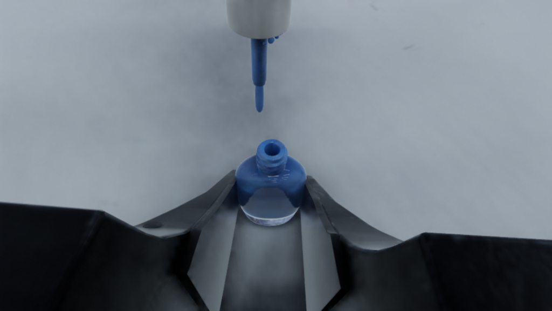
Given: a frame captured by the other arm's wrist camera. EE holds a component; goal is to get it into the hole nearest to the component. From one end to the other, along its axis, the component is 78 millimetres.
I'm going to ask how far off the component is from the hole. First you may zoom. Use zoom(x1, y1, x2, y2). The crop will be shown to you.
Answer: zoom(190, 30, 350, 190)
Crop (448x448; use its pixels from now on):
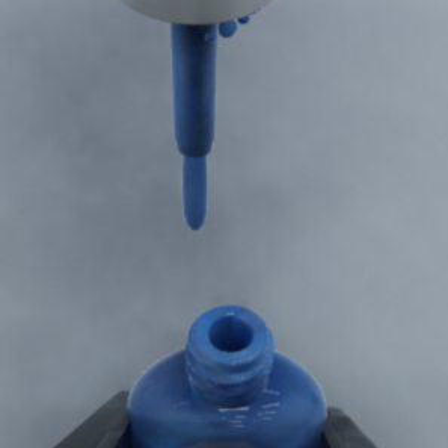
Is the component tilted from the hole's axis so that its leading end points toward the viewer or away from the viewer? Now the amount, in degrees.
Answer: 1.4° away
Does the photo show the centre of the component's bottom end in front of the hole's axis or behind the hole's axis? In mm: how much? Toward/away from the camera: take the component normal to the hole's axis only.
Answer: 4.8 mm behind
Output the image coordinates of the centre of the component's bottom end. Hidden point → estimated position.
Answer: (195, 226)
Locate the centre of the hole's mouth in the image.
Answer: (230, 333)
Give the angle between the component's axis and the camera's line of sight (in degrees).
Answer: 43.1
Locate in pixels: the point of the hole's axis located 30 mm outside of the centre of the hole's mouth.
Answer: (239, 170)
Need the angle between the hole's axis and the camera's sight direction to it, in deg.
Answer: 37.1
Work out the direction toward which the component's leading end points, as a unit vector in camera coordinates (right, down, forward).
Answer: [-0.04, 0.57, 0.82]
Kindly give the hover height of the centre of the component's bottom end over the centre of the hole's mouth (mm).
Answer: 16.1
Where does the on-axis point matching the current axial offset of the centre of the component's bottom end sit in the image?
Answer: (234, 255)
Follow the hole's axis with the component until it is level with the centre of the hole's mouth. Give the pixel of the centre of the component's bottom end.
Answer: (195, 305)
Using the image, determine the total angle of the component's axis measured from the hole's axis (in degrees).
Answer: 1.4
